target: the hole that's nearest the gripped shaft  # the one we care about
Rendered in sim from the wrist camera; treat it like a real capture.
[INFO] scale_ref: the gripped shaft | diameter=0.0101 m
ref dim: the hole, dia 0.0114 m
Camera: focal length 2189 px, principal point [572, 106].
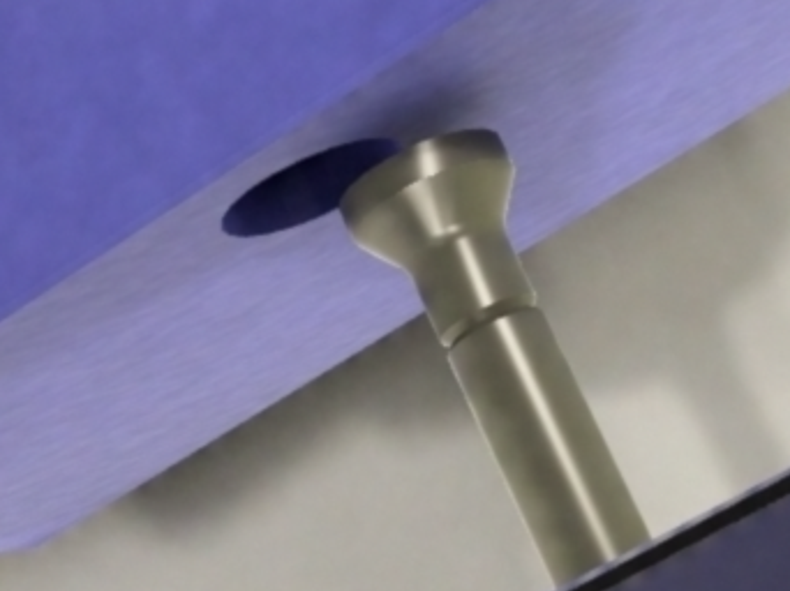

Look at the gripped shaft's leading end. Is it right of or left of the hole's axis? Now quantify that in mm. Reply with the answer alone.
5.9 mm right

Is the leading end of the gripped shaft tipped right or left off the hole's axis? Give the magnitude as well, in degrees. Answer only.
0 degrees

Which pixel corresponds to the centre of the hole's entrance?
[312, 188]

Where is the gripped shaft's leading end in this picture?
[417, 167]

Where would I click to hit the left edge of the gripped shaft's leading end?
[336, 204]

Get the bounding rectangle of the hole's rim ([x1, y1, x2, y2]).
[220, 137, 402, 237]

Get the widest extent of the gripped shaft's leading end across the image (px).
176

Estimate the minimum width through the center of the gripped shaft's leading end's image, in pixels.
57

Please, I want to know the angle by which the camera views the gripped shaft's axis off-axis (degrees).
71

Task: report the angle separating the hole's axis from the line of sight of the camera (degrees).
72

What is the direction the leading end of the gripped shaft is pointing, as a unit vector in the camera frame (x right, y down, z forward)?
[-0.43, -0.85, 0.32]

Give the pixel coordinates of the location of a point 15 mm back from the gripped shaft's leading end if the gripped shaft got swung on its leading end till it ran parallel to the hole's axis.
[528, 399]

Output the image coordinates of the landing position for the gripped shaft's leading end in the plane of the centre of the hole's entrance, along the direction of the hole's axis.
[404, 141]
